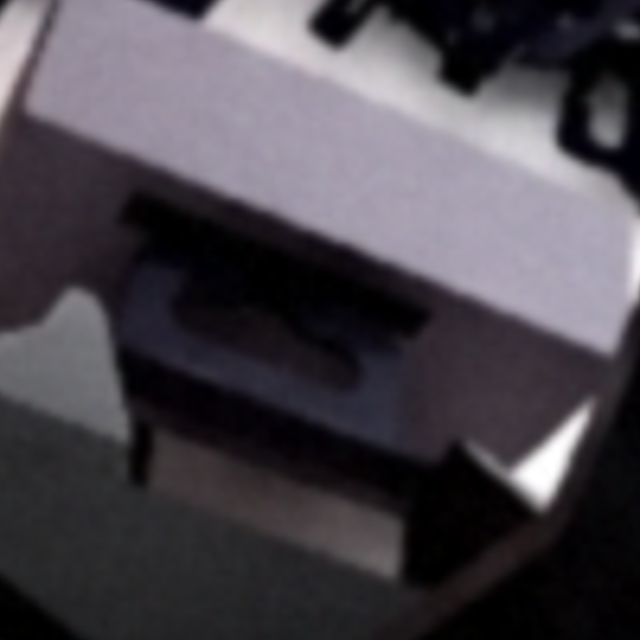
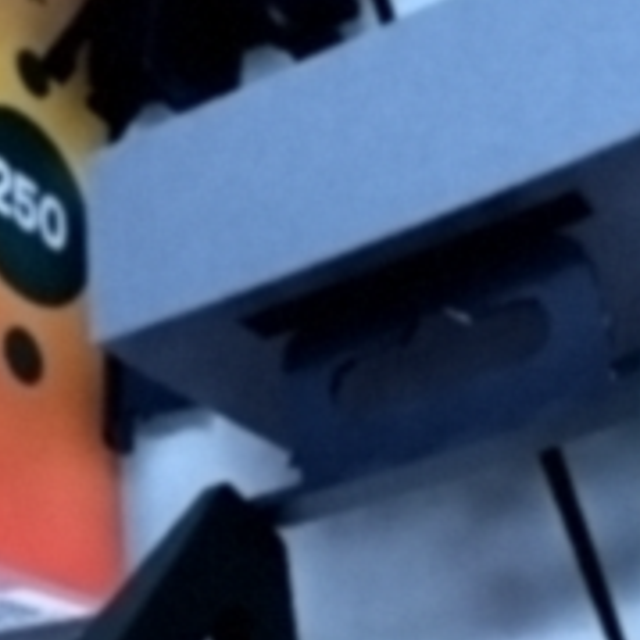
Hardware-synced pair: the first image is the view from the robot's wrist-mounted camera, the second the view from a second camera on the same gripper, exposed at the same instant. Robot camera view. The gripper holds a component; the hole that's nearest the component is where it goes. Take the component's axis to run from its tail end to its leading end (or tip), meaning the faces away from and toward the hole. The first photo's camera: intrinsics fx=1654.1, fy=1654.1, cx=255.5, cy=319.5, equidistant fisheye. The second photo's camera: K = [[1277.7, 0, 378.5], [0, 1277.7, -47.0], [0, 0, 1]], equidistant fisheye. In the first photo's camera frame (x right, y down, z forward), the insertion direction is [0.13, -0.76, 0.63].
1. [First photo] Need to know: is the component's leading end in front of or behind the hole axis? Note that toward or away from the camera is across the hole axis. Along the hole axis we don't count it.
behind
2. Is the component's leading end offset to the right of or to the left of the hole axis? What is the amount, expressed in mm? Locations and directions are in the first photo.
0.0 mm
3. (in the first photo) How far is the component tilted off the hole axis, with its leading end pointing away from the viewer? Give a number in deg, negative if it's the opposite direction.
1
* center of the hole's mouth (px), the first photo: [277, 267]
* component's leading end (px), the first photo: [274, 283]
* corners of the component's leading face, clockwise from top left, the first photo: [154, 229], [396, 328], [390, 335], [149, 237]
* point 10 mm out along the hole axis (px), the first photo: [268, 322]
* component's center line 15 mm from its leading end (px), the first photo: [260, 366]
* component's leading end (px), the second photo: [425, 282]
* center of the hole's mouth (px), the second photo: [411, 270]
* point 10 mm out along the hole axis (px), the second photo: [425, 342]
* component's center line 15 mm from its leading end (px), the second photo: [445, 391]
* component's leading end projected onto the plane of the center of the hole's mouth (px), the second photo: [424, 275]
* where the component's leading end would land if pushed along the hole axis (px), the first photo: [275, 277]
